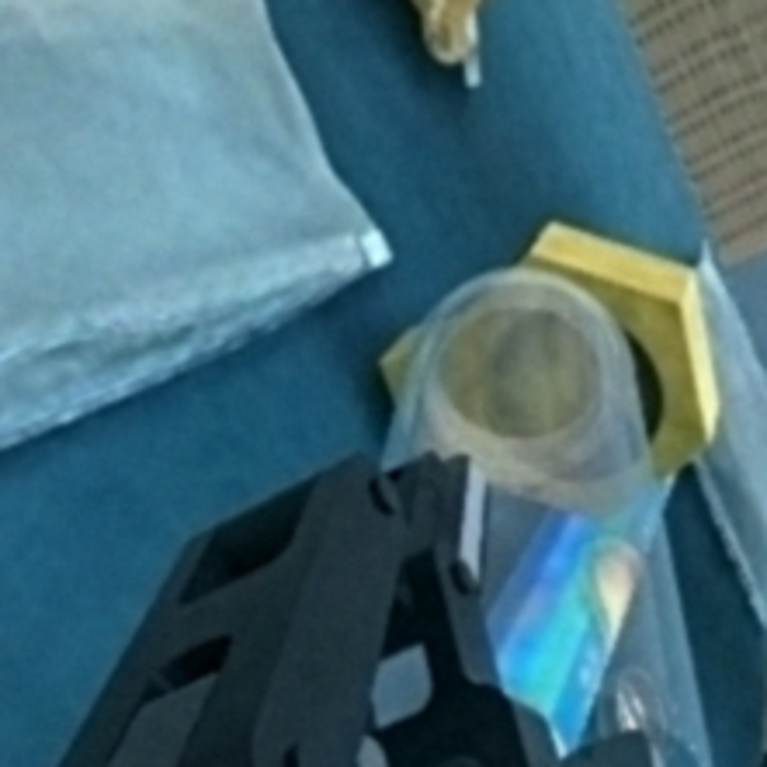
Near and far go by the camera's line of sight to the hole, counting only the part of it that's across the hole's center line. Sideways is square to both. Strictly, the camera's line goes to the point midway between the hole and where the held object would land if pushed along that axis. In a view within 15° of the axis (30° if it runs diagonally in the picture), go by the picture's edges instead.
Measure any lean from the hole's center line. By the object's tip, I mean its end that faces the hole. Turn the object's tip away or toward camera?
toward
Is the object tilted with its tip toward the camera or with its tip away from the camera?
It's tilted 7° with its tip away from the camera.
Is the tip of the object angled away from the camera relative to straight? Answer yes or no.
yes
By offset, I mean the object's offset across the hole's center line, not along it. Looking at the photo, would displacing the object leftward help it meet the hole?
No
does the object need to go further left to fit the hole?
no
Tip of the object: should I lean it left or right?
Right.
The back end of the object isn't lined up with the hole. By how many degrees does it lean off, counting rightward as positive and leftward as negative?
+12°
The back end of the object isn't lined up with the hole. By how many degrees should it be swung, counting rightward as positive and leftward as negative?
-12°
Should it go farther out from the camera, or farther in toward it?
Farther out from the camera, 6.8 mm.
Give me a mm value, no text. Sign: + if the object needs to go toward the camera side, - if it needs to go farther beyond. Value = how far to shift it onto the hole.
-6.8
